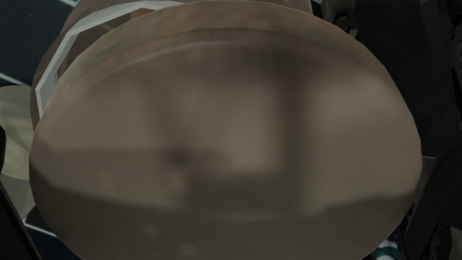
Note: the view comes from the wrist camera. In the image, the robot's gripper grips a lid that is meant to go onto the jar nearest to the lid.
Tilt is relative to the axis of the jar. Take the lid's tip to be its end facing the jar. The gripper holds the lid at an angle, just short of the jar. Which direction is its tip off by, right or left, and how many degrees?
Left, 8 degrees
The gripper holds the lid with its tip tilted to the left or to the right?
The tip is tilted to the left.
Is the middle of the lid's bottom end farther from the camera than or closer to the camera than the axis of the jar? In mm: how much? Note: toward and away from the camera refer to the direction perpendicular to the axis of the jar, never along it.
9.8 mm closer
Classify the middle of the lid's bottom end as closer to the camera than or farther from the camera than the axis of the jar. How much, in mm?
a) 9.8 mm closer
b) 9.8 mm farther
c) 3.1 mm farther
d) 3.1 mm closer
a
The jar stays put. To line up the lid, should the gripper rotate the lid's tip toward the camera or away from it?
Rotate the tip 4° away from the camera.
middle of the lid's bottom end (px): (226, 162)
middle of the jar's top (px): (177, 142)
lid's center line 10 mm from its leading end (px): (227, 186)
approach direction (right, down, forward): [0.09, -0.58, 0.81]
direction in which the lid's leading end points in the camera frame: [-0.03, -0.65, 0.76]
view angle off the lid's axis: 45°
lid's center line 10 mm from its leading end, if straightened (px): (223, 184)
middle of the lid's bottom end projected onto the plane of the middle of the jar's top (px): (230, 132)
